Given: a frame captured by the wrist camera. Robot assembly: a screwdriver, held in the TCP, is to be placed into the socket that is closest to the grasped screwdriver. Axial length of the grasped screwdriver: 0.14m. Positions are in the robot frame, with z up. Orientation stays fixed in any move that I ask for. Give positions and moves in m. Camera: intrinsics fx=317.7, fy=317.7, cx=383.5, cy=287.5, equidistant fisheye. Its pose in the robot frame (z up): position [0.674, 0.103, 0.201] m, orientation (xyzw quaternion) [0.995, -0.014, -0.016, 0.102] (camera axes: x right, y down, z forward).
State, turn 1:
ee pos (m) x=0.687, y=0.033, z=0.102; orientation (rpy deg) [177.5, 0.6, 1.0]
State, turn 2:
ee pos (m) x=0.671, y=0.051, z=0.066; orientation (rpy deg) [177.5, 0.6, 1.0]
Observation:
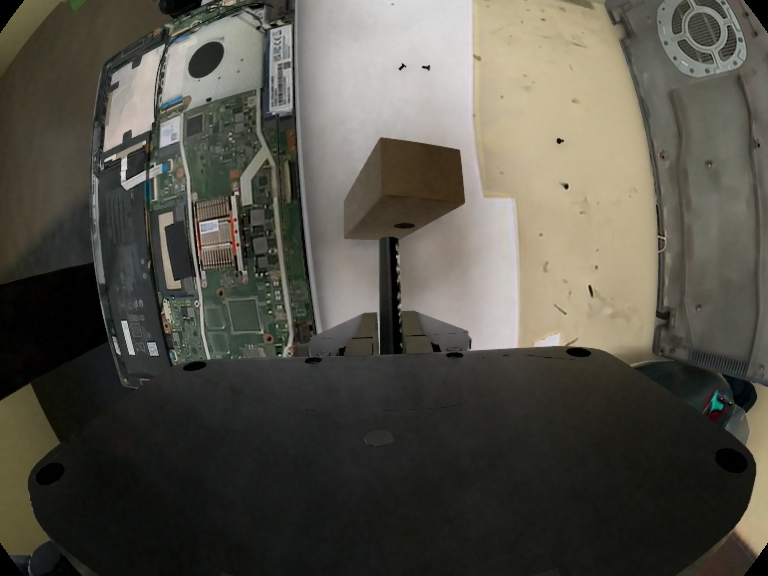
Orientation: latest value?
[177.5, 0.6, 1.0]
